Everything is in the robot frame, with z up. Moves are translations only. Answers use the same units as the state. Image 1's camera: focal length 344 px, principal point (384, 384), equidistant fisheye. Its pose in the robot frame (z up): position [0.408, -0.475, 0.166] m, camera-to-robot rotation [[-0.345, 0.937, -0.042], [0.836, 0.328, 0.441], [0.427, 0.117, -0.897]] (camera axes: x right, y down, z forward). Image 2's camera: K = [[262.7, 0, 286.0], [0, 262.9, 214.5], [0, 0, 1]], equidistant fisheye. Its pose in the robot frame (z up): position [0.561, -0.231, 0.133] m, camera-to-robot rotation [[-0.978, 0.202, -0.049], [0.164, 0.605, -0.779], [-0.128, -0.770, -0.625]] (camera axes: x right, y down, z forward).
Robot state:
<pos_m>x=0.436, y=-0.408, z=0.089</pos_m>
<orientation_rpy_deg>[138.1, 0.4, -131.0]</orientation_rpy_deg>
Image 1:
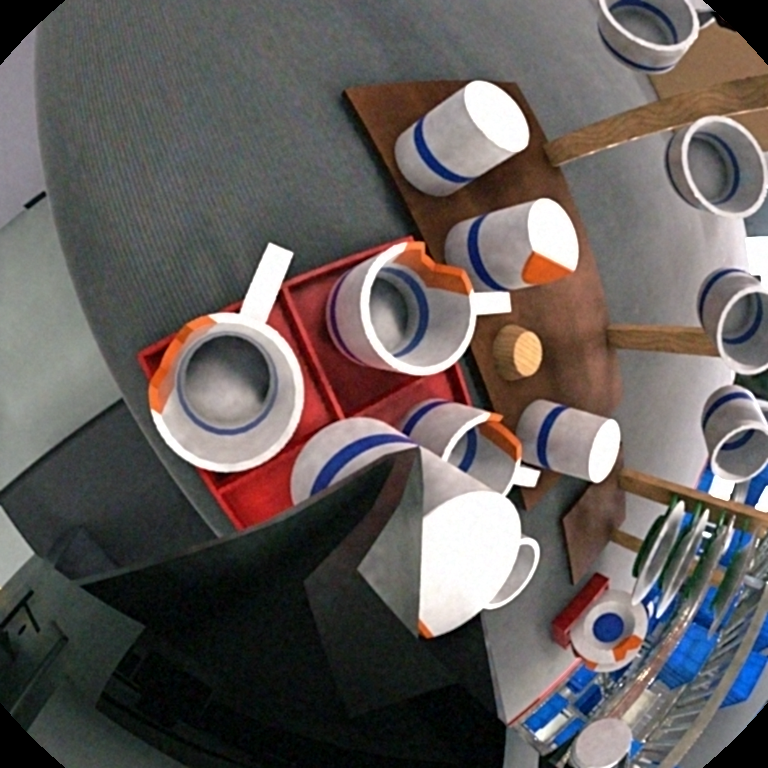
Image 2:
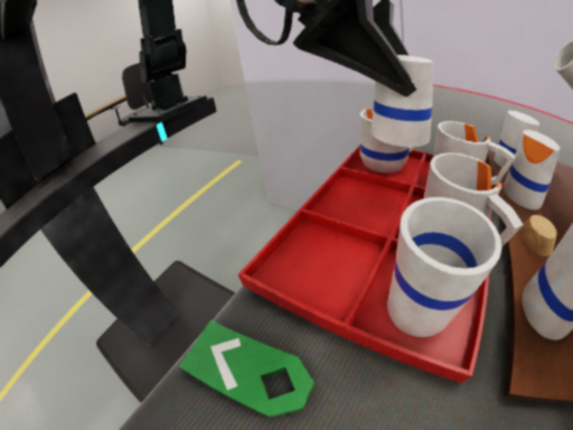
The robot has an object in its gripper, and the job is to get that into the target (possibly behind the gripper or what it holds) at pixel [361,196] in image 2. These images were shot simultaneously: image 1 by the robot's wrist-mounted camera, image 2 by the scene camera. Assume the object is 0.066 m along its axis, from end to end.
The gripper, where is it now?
x=0.436, y=-0.408, z=0.089
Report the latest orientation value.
[138.1, 0.4, -131.0]
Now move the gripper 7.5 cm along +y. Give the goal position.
x=0.436, y=-0.333, z=0.089
